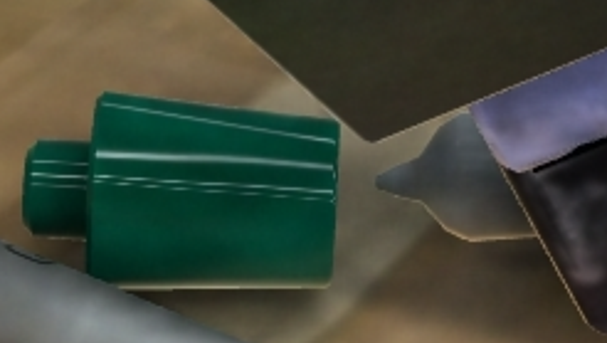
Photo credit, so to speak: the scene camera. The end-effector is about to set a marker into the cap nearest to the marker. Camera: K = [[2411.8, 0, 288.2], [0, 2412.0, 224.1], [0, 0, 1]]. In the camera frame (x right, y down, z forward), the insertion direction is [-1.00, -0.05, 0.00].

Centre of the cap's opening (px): (334, 203)
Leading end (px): (375, 183)
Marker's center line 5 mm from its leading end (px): (430, 178)
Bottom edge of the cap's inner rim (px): (330, 280)
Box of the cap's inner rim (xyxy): [330, 127, 338, 279]
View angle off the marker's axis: 88°
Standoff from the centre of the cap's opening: 3.7 mm
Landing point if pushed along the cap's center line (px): (335, 181)
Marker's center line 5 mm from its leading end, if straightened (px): (430, 185)
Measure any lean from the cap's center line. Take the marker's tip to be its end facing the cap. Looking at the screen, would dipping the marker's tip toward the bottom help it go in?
No
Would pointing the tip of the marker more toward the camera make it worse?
No
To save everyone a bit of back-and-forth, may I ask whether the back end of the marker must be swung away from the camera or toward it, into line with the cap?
Away
